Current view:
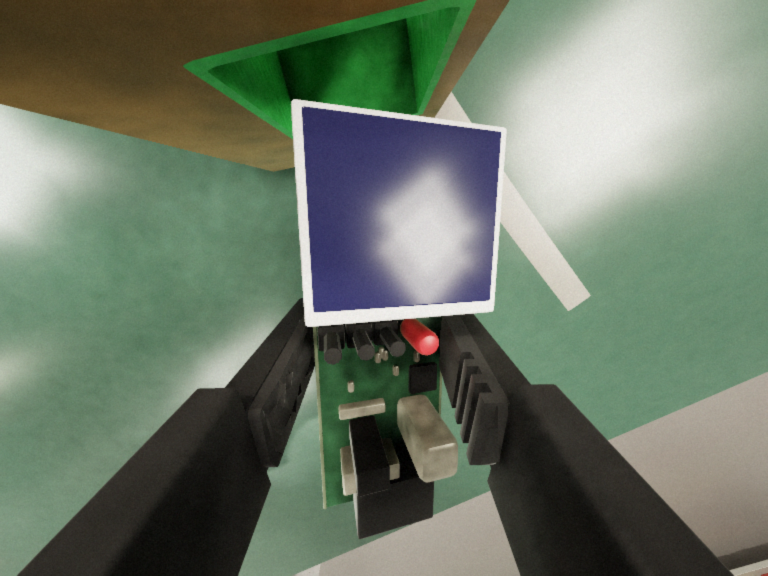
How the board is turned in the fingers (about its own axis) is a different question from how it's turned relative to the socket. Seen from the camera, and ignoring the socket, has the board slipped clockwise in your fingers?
Yes
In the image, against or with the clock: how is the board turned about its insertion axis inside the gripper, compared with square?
with the clock
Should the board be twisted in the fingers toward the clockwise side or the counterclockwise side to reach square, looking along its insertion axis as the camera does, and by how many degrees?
the counterclockwise side, 14 degrees
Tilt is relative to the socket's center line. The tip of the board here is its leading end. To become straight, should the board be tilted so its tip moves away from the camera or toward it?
It should be tilted so its tip moves toward the camera.
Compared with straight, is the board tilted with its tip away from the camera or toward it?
It's tilted with its tip away from the camera.
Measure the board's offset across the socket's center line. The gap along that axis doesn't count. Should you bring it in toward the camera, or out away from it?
Out away from it
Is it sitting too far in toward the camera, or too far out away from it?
Too far in toward the camera
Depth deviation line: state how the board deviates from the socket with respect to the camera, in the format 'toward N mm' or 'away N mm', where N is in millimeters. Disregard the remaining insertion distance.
toward 5.1 mm
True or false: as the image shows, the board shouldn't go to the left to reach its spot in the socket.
False
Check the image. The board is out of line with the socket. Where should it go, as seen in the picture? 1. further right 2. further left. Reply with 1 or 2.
2
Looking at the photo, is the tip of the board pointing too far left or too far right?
It's pointing too far right.
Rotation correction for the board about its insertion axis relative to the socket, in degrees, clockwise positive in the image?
-15
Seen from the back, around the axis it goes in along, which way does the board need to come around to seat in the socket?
Counterclockwise
